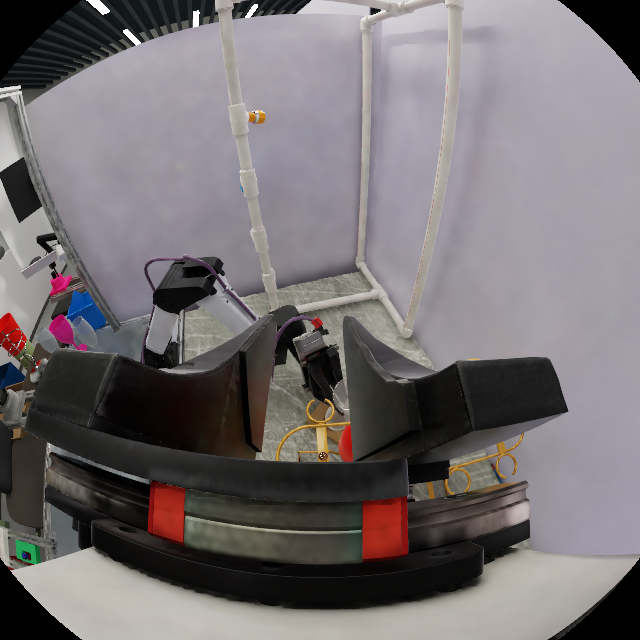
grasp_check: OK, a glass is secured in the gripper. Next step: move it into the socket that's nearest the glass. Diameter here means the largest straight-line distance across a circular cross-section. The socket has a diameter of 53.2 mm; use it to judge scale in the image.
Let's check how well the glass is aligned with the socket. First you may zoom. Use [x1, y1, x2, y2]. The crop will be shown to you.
[300, 360, 400, 460]
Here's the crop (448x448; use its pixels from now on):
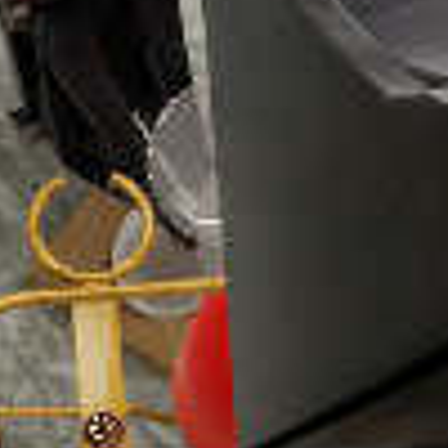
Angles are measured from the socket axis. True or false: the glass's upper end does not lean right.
false
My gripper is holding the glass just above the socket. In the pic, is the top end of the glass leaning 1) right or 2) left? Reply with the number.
1
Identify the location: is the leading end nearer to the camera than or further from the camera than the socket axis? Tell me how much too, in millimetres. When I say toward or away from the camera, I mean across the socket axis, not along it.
Can't tell exactly from this view: probably between 8.0 mm nearer and 4.0 mm further. A closer look or another angle would help.
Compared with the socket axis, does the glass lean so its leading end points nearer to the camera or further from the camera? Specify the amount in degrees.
Further, 10 deg
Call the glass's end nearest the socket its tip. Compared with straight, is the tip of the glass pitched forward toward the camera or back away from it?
The tip is pitched back away from the camera.
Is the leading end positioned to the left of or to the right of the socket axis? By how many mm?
Unclear from this view: somewhere between 1.0 mm right and 12.0 mm right. A closer look or another angle would help.
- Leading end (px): [160, 272]
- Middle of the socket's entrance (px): [152, 272]
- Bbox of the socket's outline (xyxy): [103, 228, 201, 318]
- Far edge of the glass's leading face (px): [166, 229]
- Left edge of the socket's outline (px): [102, 267]
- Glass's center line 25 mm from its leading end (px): [167, 263]
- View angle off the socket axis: 22 deg
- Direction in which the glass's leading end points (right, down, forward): [-0.08, 0.52, 0.85]
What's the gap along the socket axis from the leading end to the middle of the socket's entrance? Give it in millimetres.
Can't tell exactly at this size: about 0 to 55 mm. A closer look would settle it.
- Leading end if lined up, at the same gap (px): [152, 267]
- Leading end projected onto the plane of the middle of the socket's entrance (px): [159, 277]
